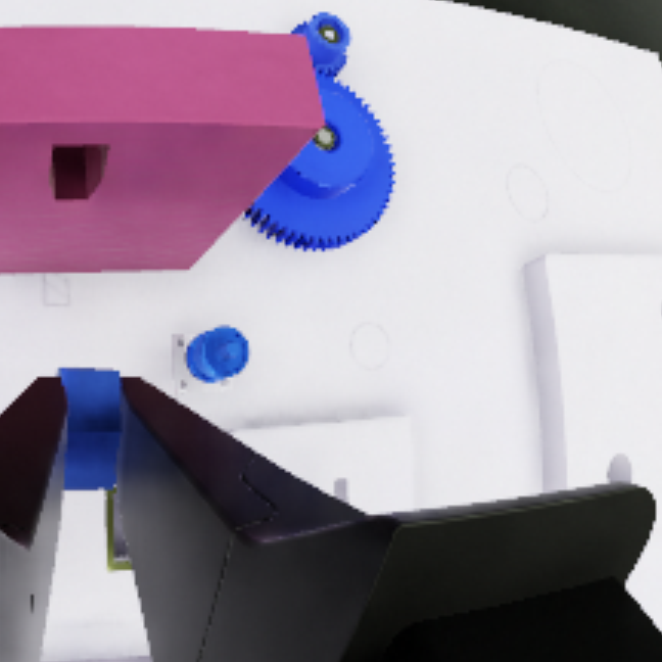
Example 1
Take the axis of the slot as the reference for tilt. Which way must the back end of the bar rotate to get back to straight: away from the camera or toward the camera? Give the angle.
Away from the camera, 15.6°

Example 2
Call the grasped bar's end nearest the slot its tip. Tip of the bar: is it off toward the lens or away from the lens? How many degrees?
Away from the lens, 15.6°
